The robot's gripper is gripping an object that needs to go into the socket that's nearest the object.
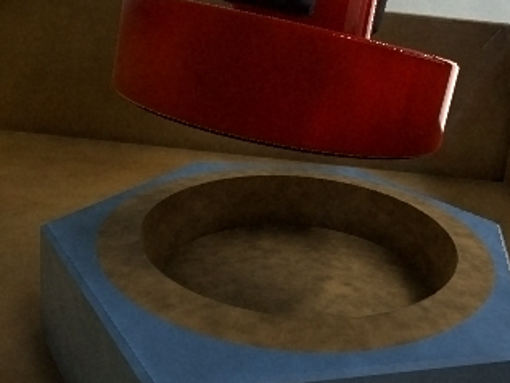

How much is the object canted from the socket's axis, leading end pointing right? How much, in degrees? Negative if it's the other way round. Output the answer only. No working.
-5.3

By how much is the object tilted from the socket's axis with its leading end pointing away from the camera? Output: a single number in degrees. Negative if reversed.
-0.3

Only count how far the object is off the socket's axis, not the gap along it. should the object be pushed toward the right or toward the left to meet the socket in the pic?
toward the right

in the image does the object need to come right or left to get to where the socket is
right
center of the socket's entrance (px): [304, 223]
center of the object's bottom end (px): [284, 112]
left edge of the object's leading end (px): [125, 80]
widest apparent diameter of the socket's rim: 319 px
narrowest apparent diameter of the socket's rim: 141 px
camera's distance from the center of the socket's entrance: 11.2 cm
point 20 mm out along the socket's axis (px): [313, 146]

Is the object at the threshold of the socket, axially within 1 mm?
no
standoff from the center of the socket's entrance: 27 mm
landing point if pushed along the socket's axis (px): [274, 219]
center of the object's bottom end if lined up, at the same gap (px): [316, 116]
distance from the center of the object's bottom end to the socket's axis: 8 mm
